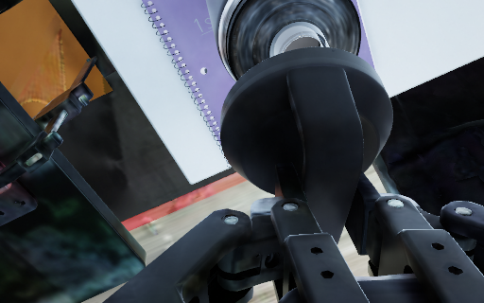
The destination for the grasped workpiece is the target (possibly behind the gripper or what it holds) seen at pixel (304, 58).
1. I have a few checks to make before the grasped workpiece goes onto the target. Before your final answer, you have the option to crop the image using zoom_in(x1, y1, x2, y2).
zoom_in(120, 0, 410, 290)
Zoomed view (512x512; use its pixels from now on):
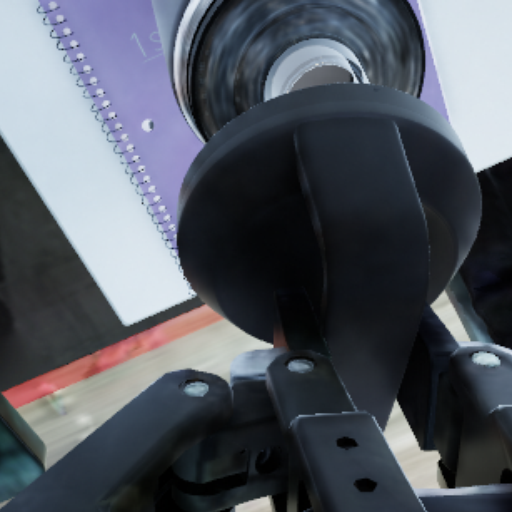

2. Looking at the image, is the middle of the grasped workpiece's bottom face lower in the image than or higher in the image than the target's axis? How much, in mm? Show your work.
Leading end at [321, 208], target at [325, 104]
Gap along the axis ≈ 32.8 mm
Pushed straight on, it lands at [294, 159]
Its miss has a component of 54.4 px toward the bottom of the picture
Scale that way ≈ 3.2 px/mm
Offset = 54.4 / 3.2 = 17.0 mm
So: 17.0 mm lower

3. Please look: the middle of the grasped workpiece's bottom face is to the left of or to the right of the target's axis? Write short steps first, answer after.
Leading end at [321, 208], target at [325, 104]
Gap along the axis ≈ 32.8 mm
Pushed straight on, it lands at [294, 159]
Its miss has a component of 27.5 px left
Scale that way ≈ 3.29 px/mm
Offset = 27.5 / 3.29 = 8.4 mm
So: Left

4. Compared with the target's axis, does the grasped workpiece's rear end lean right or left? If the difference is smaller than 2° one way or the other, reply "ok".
Left

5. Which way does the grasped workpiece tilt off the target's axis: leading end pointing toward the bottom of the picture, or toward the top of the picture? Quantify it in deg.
14° up

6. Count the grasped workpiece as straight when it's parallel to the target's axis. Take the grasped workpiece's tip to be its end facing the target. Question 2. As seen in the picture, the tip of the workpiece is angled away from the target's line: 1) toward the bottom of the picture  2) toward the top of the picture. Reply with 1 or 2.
2

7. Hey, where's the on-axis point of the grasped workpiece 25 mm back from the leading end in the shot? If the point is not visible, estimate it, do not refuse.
[337, 277]

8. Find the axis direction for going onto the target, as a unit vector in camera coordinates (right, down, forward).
[-0.12, -0.52, 0.85]

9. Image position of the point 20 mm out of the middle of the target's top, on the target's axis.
[344, 128]

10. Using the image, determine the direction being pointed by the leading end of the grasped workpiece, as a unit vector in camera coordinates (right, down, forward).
[-0.06, -0.72, 0.69]

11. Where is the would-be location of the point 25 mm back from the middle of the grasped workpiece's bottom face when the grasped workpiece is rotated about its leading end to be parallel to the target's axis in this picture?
[347, 256]
